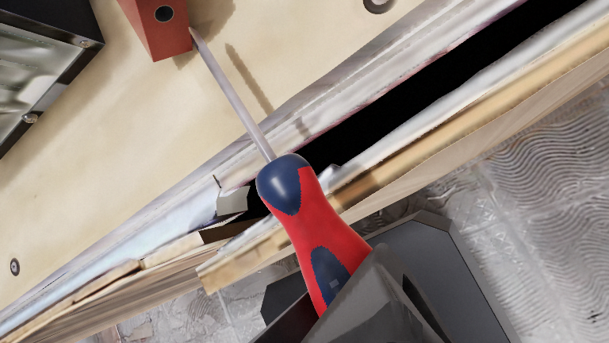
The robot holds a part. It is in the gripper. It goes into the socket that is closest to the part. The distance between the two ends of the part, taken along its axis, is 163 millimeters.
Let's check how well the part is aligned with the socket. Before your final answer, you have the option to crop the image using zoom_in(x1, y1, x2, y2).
zoom_in(120, 0, 230, 110)
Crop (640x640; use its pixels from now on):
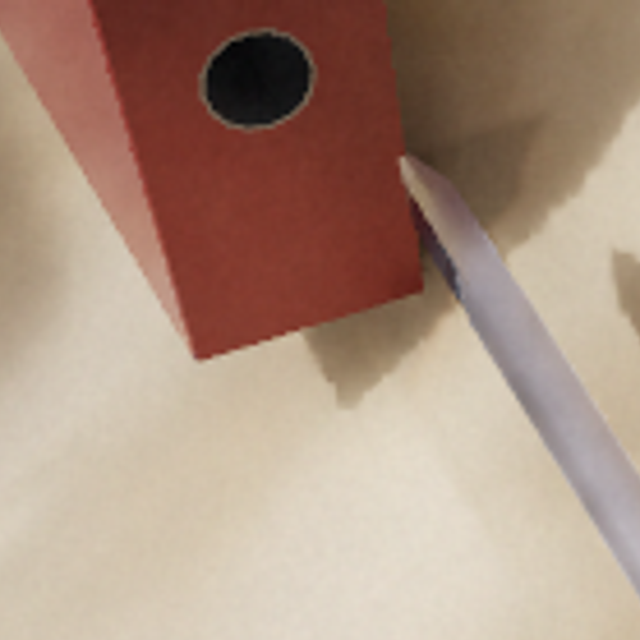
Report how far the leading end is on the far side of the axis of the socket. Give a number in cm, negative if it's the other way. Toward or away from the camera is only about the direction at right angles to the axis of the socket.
0.4
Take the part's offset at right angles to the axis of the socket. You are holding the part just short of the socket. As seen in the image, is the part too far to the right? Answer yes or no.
Yes
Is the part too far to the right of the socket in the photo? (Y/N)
Y
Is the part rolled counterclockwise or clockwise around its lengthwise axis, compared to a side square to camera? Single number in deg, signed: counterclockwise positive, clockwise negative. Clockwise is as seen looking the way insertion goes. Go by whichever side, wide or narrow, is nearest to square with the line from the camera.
-22
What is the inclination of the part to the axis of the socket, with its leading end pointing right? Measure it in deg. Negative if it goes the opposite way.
1
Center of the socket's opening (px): (258,81)
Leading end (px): (404,158)
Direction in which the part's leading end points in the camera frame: [-0.53, -0.81, 0.25]
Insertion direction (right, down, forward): [-0.54, -0.80, 0.25]
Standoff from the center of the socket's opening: 0.9 cm
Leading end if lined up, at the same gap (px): (313,166)
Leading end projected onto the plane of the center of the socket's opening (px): (350,76)
